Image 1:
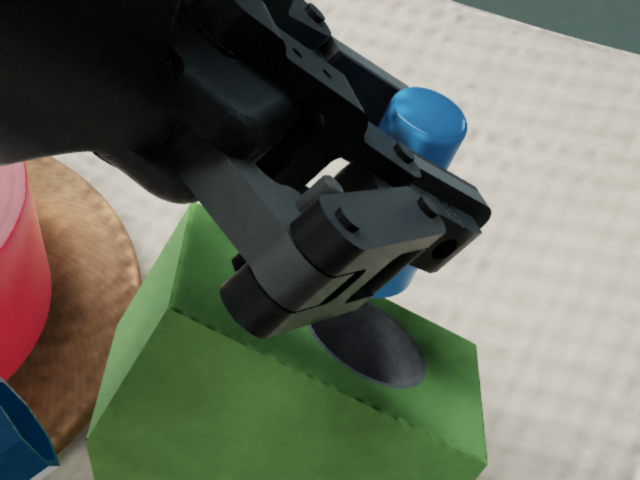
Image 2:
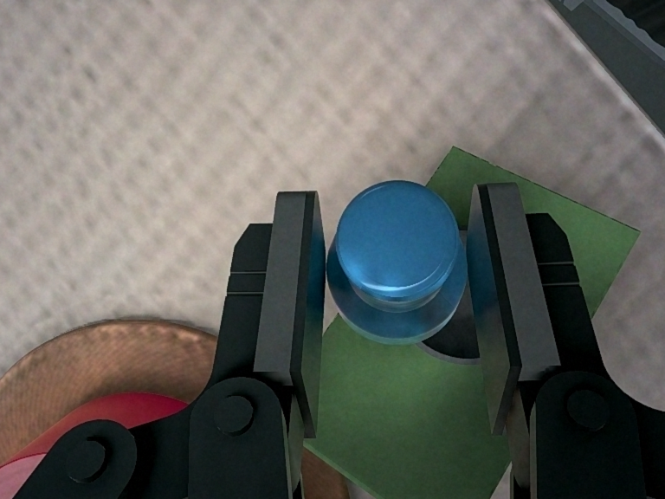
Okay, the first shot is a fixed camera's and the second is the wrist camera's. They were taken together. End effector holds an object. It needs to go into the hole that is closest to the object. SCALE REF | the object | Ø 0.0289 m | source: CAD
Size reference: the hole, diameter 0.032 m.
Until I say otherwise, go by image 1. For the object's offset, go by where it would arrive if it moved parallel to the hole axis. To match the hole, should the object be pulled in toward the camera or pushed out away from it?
Pulled in

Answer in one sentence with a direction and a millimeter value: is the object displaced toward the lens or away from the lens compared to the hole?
It is displaced 9 mm away from the lens.

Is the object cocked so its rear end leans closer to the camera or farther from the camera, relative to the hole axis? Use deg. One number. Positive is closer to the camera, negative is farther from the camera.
14
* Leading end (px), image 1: (358, 254)
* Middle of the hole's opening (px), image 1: (364, 337)
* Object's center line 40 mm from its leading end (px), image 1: (419, 134)
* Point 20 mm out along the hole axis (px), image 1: (407, 276)
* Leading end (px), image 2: (395, 279)
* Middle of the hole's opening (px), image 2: (466, 291)
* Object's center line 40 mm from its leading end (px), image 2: (396, 246)
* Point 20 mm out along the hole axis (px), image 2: (467, 257)
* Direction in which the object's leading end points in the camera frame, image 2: [0.09, 0.17, 0.98]
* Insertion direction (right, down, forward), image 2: [0.18, 0.41, 0.89]
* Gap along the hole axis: 13 mm
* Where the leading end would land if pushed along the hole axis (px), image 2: (400, 299)
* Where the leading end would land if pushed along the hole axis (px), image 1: (332, 294)
